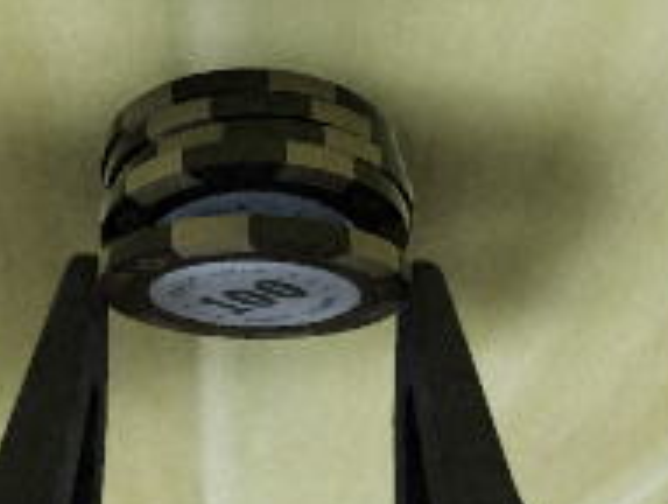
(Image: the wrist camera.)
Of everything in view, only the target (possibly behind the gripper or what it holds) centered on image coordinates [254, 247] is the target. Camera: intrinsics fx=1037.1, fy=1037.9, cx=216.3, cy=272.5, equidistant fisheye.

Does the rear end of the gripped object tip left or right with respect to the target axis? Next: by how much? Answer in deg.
left, 1°

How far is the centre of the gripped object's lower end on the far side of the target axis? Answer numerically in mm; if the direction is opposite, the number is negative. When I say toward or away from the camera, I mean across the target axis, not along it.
0.2

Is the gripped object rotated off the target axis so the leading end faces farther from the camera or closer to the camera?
closer

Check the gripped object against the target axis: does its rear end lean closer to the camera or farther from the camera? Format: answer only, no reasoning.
farther
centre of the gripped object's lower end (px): (254, 273)
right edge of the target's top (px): (409, 246)
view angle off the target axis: 62°
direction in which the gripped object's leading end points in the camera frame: [0.03, -0.94, 0.33]
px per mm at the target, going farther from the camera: 3.7
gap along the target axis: 3.7 mm
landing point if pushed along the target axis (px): (254, 247)
